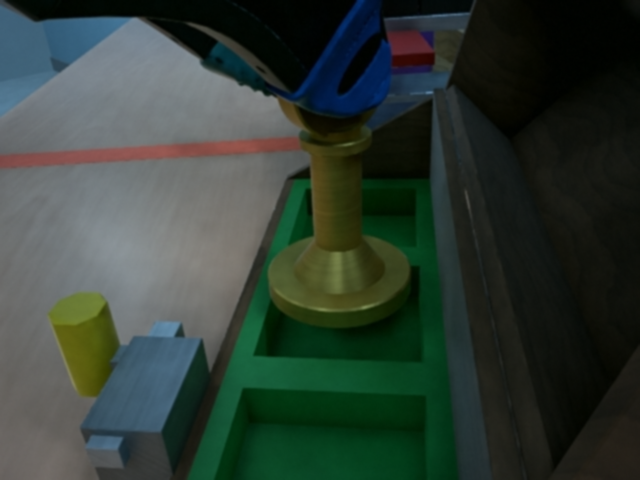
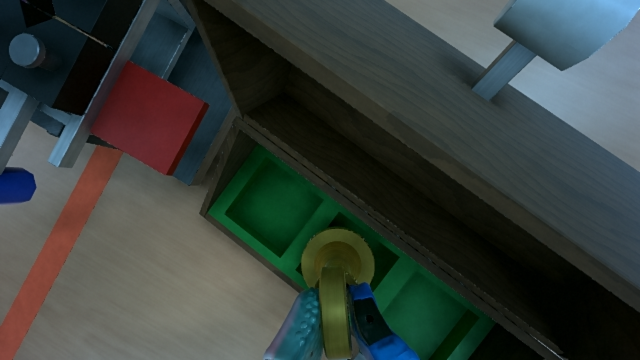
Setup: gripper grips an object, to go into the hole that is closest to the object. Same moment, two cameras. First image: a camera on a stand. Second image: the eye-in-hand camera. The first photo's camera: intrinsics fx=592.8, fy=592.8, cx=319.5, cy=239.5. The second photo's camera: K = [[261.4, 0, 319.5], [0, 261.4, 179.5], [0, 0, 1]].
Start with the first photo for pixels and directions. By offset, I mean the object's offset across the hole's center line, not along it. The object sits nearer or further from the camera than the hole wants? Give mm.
Further, 5.4 mm.

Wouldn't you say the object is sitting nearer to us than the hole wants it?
No

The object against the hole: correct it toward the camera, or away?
toward the camera

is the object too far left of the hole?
yes
